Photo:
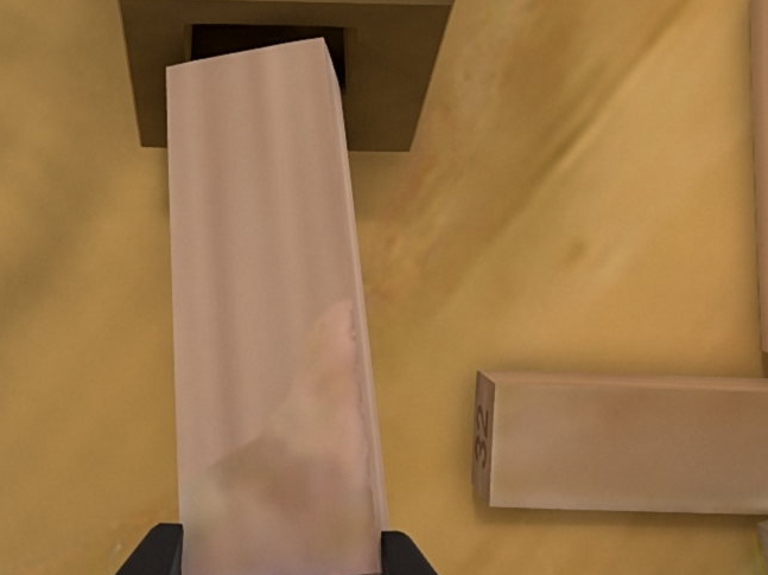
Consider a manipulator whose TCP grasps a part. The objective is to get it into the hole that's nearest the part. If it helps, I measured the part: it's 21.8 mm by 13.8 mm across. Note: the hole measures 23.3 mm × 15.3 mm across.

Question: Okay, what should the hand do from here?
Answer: Swing the part's rear end 4° left and 5° to the near side, pivoting on its leading end. Twist it 15° clockwise, as seen from its rear end. Move the part 1.9 mm right. Then slide it straight in.
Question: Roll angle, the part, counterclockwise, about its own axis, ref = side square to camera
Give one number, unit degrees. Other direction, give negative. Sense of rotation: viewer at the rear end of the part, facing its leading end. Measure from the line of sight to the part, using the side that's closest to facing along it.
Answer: 12
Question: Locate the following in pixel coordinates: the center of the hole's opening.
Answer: (269, 61)
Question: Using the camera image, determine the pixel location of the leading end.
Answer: (255, 76)
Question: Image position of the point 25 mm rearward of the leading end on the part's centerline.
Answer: (267, 244)
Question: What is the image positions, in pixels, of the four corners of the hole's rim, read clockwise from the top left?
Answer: (182, 22), (359, 26), (347, 95), (187, 92)
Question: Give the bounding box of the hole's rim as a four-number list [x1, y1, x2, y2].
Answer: [182, 22, 359, 95]
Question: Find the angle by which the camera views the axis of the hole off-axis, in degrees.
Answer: 52
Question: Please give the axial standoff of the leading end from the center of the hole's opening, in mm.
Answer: 2.7
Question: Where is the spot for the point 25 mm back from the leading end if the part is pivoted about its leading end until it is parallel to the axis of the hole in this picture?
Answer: (254, 237)
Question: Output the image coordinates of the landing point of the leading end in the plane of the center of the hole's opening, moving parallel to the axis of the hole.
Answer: (255, 61)
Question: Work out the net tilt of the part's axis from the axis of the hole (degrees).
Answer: 6
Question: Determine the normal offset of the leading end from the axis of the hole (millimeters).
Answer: 1.9
